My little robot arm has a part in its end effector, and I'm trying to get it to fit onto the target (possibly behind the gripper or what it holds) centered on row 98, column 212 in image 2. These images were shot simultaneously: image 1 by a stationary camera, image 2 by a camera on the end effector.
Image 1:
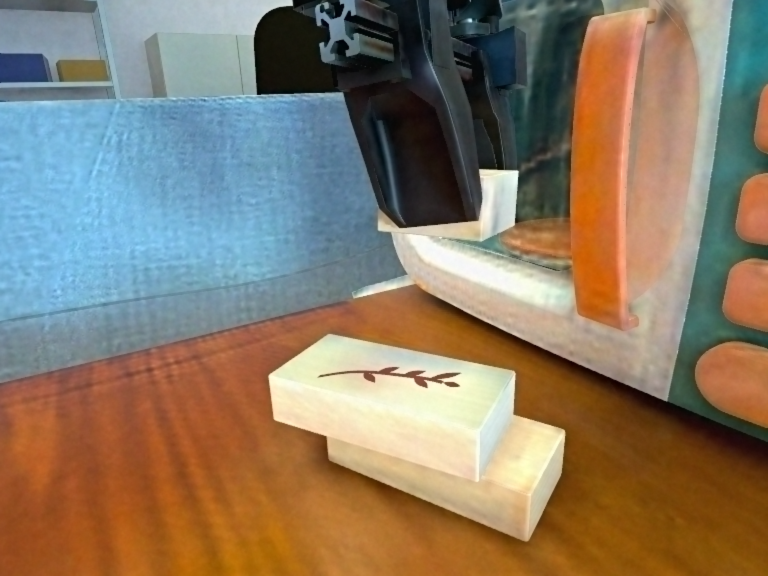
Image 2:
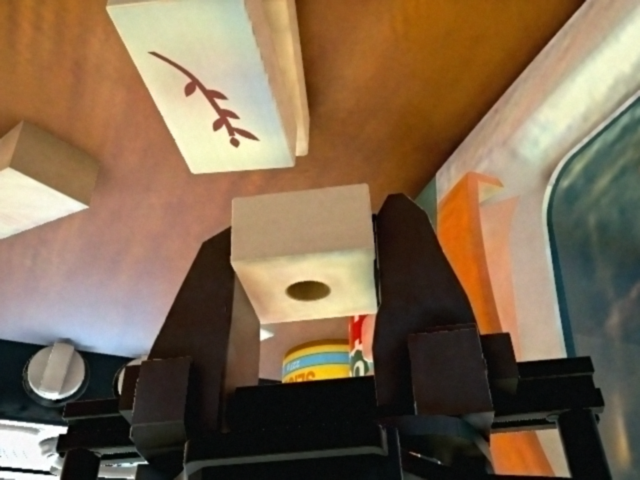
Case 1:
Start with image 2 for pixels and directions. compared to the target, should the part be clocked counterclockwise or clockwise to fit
counterclockwise
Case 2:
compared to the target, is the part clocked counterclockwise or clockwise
clockwise
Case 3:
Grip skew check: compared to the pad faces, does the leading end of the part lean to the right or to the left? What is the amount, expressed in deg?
0°
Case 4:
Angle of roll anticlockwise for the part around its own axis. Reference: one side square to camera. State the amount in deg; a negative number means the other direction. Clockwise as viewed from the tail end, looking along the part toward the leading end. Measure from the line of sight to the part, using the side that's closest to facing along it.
7
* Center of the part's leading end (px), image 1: (448, 228)
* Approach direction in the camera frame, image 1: [0.04, 0.94, 0.33]
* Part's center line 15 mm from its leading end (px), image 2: (311, 286)
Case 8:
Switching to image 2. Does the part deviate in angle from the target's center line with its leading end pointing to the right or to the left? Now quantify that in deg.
Left, 4°
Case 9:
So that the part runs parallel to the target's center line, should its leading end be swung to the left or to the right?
Right
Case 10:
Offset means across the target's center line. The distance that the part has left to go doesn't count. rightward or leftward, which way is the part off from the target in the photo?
rightward
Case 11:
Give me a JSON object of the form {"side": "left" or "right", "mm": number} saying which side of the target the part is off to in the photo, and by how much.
{"side": "right", "mm": 26}
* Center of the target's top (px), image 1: (390, 372)
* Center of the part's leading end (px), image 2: (309, 227)
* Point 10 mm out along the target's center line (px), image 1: (389, 339)
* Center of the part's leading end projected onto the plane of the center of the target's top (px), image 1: (447, 341)
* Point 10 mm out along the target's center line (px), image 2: (208, 129)
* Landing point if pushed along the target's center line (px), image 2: (314, 109)
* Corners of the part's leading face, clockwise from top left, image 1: (376, 231), (422, 218), (515, 225), (481, 241)
